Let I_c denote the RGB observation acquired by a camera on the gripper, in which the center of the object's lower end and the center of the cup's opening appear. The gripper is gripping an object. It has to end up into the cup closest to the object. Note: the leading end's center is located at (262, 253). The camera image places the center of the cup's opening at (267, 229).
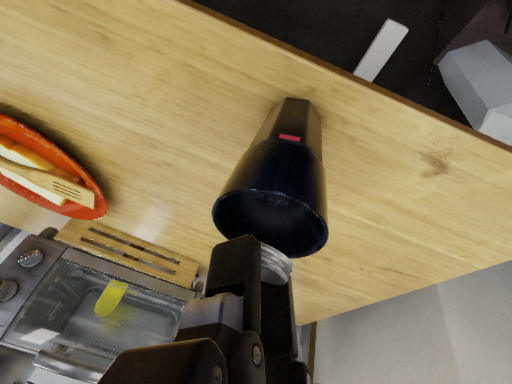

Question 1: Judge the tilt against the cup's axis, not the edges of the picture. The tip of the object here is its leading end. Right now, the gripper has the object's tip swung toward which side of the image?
Right
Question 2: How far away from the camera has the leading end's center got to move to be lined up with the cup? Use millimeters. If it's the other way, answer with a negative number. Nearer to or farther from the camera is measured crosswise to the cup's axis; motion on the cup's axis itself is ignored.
27
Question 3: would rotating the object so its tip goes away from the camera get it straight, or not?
yes
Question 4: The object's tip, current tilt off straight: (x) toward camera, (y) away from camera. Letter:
x
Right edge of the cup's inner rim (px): (322, 243)
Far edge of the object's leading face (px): (261, 262)
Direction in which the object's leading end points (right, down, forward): [0.40, -0.77, 0.49]
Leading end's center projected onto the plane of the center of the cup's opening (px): (274, 205)
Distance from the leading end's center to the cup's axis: 27 mm
